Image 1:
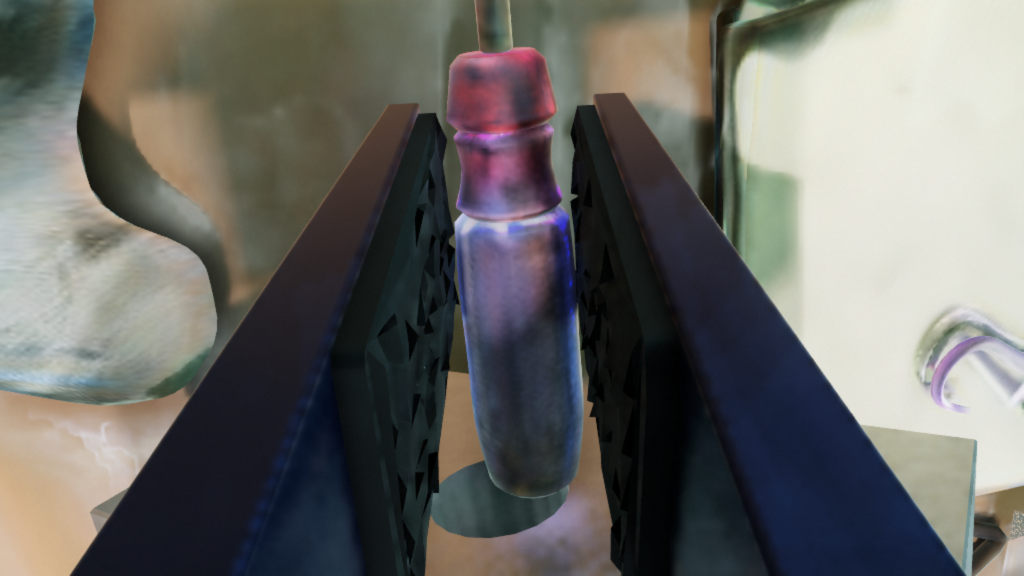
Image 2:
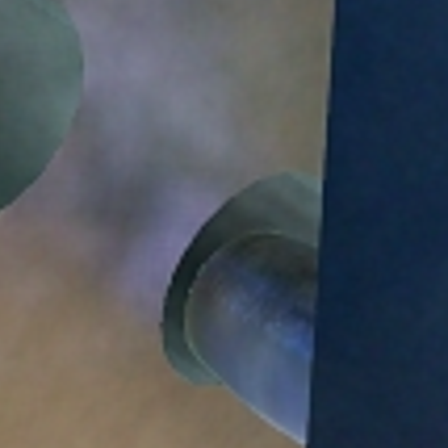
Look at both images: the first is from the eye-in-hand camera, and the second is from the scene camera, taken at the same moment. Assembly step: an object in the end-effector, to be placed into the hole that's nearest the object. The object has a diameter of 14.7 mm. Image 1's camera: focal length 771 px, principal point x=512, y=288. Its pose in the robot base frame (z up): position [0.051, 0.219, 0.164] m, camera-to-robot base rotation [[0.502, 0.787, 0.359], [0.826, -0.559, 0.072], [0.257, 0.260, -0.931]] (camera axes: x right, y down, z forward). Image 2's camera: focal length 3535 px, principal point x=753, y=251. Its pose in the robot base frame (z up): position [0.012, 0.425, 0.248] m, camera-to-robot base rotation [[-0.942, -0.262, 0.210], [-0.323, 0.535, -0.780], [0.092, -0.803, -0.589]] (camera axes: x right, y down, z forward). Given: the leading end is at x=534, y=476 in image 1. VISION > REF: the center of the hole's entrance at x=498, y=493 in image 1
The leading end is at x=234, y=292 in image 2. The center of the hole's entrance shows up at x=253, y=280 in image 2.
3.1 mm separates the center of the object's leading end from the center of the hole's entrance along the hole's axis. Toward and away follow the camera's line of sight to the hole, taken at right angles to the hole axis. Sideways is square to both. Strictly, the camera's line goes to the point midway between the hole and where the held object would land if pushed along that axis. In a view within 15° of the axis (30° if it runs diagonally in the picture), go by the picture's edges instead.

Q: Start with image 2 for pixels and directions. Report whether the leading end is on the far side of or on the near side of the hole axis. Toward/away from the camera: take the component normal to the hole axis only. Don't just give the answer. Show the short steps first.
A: Image 2: leading end at x=234, y=292, hole at x=253, y=280
Image 1: leading end at x=534, y=476, hole at x=498, y=493
Let g be the gap along the axis, d the offset away from image 2's camera, and s the offset downward in image 2
s ≈ 1.7 mm
In image 2 it looks -0.7 mm out along the axis: 0.81 g + 0.59 d = -0.7
In image 1 it looks 5.3 mm across the axis (right is positive): -0.77 d + 0.64 s = 5.3
Solving: g = 3.1 mm, d = -5.5 mm
Final answer: Near side
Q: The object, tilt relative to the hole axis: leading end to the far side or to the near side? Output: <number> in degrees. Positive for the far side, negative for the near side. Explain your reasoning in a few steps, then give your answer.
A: If it were straight, the object would be seen about 54° from end-on
It's seen about 48° from end-on
Its back end leans 54 - 48 = 6° to the near side, so its leading end points to the far side
Final answer: 6
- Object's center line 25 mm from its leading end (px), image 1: x=519, y=312
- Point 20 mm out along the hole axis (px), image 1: x=476, y=366
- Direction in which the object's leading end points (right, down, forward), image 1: [0.09, 0.92, 0.38]
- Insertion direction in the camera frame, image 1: [0.14, 0.94, 0.30]
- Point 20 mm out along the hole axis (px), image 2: x=420, y=392
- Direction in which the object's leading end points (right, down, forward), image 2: [-0.72, -0.39, 0.57]
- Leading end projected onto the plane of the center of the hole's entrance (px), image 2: x=208, y=275
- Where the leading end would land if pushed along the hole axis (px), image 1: x=537, y=495
